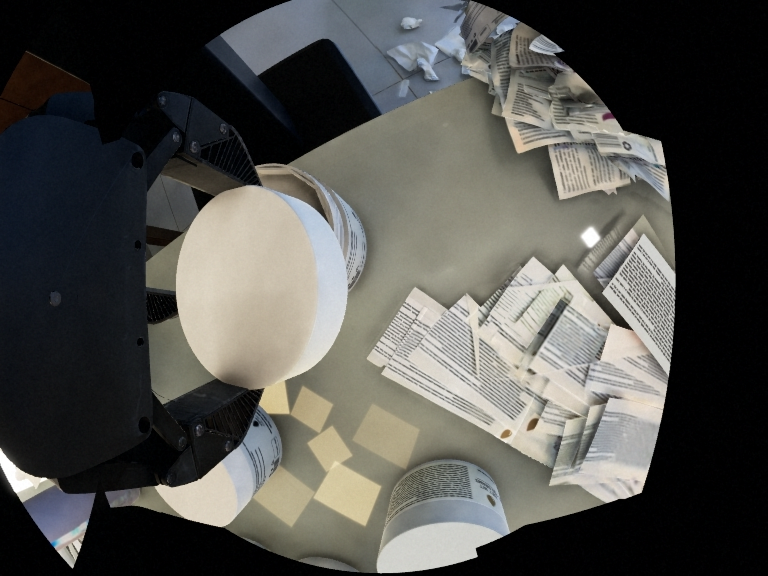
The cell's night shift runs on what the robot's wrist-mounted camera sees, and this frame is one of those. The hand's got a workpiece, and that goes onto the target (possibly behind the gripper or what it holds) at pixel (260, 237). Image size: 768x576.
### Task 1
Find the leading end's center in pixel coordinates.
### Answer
(266, 286)
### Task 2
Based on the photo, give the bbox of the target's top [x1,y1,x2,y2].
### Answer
[201, 164, 334, 314]
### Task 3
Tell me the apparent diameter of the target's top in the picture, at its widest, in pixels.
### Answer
152
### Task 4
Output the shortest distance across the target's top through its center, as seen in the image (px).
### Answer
130
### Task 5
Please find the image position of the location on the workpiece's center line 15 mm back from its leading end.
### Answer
(247, 287)
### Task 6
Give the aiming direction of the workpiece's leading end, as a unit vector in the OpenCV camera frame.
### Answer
[0.35, -0.01, 0.94]
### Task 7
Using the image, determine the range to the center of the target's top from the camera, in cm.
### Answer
21.2 cm
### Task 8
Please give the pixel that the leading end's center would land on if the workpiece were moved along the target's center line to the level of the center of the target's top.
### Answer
(279, 286)
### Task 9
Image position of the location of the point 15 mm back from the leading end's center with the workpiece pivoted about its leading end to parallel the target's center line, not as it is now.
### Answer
(252, 287)
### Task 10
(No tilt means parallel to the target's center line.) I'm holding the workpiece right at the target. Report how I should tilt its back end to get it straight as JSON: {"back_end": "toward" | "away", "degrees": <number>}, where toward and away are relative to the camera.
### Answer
{"back_end": "toward", "degrees": 13}
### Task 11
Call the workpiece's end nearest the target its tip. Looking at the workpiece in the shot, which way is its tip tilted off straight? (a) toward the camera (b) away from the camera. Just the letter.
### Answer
a
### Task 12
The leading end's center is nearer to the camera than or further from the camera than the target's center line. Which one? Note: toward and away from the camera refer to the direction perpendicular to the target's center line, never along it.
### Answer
Nearer
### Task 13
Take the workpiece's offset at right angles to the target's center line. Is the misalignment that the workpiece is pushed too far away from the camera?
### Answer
No
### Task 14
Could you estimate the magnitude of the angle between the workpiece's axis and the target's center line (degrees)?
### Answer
13
